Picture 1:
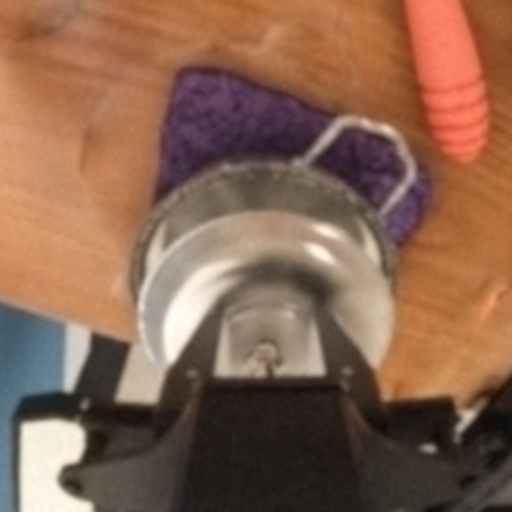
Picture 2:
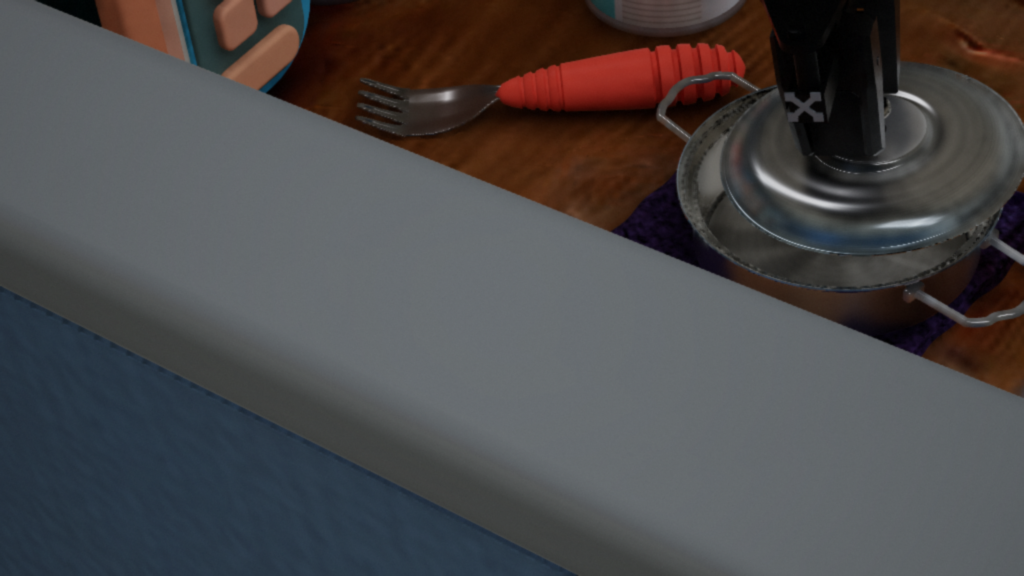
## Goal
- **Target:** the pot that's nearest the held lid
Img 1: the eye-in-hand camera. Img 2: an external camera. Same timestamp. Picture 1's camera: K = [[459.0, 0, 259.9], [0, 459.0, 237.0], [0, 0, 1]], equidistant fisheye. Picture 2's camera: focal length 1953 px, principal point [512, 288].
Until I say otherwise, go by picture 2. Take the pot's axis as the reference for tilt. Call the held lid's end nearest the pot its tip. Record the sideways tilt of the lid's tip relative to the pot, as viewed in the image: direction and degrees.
Right, 6°

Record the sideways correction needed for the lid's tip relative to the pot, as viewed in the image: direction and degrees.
Left, 6°

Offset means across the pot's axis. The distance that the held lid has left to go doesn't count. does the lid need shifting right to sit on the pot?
no
